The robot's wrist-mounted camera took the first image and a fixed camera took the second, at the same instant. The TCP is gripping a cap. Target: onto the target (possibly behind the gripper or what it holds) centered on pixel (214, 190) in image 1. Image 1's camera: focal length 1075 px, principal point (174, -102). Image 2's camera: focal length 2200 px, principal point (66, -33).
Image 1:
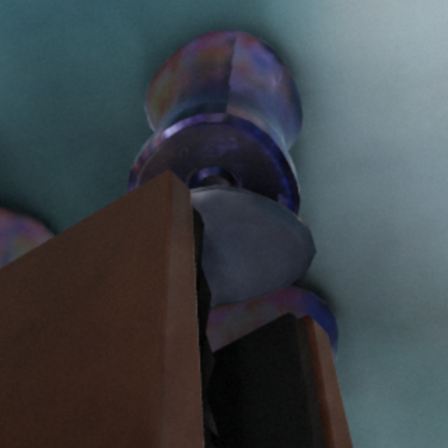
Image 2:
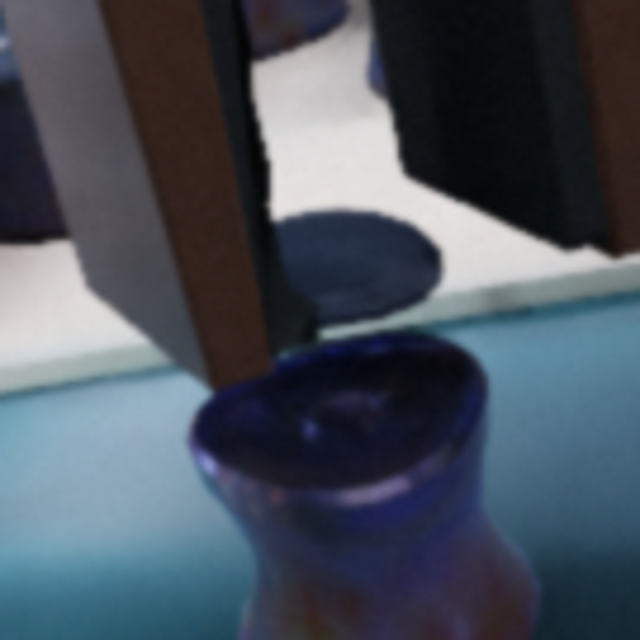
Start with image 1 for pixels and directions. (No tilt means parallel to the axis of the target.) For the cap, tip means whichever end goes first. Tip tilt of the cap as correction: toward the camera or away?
As correction, the tip should be tilted 3° away from the camera.

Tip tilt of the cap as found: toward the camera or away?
As found, the tip is tilted 3° toward the camera.

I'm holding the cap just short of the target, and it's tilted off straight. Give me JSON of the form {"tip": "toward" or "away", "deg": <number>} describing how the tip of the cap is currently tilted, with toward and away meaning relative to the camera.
{"tip": "toward", "deg": 3}

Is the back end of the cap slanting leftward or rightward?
It slants rightward.

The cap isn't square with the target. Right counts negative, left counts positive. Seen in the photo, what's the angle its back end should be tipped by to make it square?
5°

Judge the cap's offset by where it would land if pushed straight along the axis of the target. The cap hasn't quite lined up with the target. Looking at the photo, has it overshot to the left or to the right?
It has overshot to the right.

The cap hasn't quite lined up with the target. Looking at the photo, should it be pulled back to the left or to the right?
It should be pulled back to the left.
